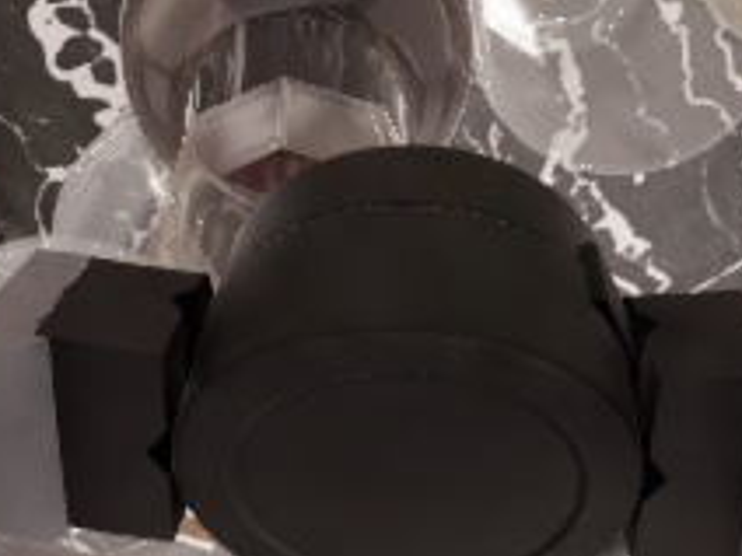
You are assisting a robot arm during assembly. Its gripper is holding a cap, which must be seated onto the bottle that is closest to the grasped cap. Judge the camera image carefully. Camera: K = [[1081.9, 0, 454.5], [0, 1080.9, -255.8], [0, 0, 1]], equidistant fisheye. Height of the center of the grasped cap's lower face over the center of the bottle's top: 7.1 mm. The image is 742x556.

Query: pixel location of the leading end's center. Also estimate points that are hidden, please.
[417, 297]
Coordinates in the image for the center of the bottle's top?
[295, 278]
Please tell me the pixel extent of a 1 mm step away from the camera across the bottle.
9.4
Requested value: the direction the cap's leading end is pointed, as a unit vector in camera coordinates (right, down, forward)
[0.01, -0.19, 0.98]
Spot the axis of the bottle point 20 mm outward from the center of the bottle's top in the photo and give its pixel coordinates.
[296, 388]
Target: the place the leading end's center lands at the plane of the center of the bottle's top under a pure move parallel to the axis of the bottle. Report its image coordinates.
[409, 263]
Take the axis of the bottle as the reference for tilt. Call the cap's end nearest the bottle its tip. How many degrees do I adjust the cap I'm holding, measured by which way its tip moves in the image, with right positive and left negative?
-9°
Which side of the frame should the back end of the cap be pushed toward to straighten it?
Right
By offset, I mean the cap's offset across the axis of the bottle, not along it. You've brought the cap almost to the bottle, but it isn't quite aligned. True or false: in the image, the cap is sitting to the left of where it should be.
False
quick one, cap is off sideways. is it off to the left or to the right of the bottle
to the right
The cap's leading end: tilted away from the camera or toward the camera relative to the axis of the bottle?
Toward
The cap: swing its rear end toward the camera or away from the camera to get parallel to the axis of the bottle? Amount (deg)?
12° toward
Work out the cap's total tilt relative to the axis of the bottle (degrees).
15
